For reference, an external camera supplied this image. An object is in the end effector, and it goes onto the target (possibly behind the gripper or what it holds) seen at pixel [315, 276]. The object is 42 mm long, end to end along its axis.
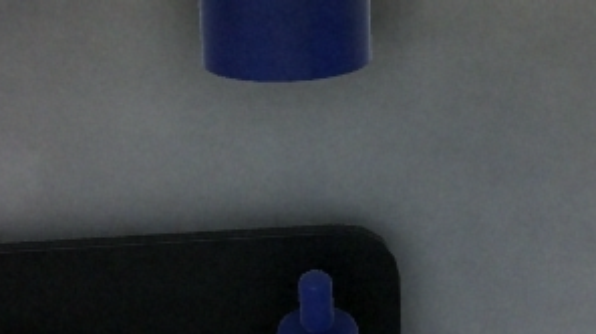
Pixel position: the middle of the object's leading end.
(287, 59)
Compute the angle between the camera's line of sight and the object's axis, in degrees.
76 deg
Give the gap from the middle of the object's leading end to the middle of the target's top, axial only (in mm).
31 mm
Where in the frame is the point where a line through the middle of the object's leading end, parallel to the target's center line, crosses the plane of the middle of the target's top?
(303, 287)
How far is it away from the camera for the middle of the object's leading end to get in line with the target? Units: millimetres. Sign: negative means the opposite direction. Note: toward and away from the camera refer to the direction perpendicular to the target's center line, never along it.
2
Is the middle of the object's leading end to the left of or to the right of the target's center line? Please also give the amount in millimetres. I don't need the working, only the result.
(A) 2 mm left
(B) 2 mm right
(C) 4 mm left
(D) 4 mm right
A
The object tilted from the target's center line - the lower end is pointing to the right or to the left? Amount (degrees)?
Left, 1 deg
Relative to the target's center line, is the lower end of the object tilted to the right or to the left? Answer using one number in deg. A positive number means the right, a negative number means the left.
-1
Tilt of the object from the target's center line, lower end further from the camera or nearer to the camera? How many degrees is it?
Nearer, 6 deg
